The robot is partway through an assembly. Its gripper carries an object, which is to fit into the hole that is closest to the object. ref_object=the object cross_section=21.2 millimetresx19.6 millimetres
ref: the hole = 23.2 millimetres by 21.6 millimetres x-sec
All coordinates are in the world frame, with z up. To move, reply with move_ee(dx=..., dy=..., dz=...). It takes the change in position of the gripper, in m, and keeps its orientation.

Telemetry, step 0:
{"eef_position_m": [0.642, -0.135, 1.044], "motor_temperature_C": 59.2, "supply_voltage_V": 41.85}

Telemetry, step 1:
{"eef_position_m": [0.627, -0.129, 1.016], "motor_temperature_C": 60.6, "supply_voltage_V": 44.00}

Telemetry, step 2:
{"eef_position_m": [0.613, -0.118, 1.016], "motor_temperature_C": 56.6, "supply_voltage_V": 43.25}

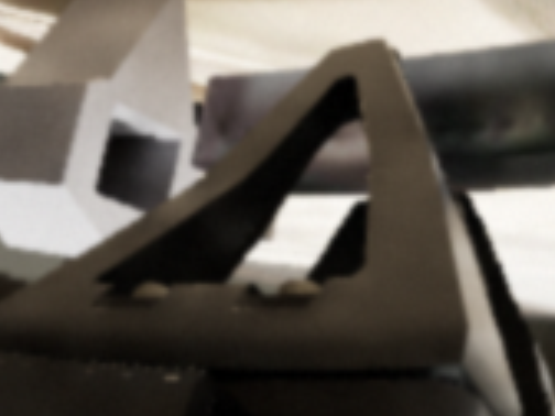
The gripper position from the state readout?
[0.613, -0.118, 1.016]

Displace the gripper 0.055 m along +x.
move_ee(dx=0.055, dy=0.000, dz=0.000)

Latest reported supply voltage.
43.25 V

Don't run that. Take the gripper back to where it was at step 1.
move_ee(dx=0.014, dy=-0.011, dz=0.000)
